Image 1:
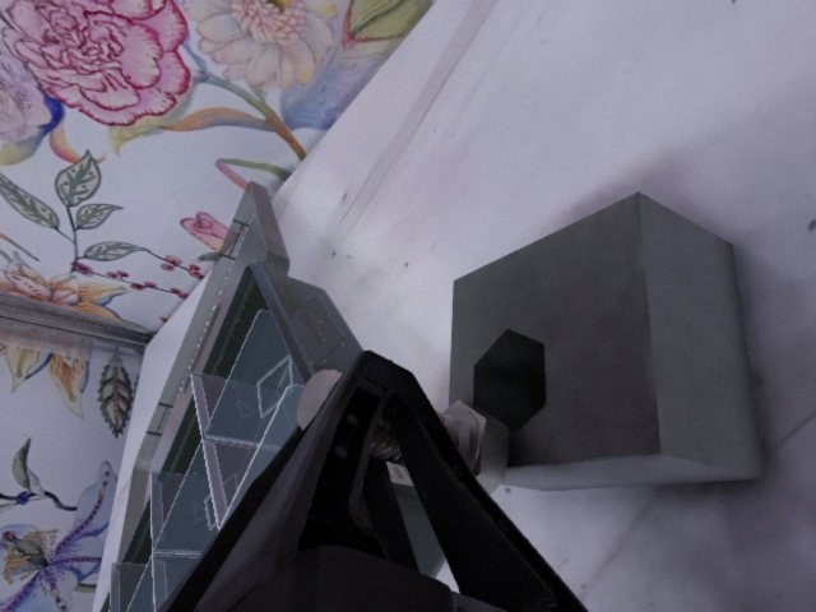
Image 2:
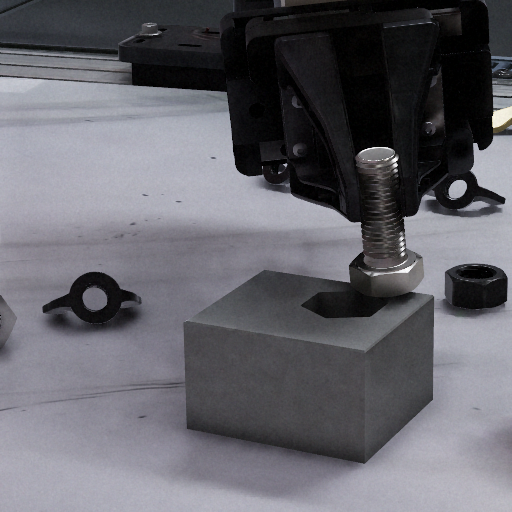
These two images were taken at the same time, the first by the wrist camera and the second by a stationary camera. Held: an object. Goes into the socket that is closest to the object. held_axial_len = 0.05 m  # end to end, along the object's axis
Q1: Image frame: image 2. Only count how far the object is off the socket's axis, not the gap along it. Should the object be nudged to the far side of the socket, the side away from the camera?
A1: No
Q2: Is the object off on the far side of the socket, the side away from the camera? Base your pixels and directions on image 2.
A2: Yes
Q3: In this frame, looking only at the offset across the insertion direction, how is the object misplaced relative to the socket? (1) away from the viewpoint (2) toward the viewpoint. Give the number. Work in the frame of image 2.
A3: 1
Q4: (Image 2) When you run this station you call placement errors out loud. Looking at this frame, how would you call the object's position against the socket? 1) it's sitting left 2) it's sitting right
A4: 2
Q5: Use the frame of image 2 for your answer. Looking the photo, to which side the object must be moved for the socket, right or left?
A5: Left
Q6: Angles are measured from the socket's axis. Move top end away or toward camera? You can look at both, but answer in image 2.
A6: away
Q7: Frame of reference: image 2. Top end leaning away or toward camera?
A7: toward
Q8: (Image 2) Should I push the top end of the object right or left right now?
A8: Right
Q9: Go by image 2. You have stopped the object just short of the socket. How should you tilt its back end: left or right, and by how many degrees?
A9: Right, 5°
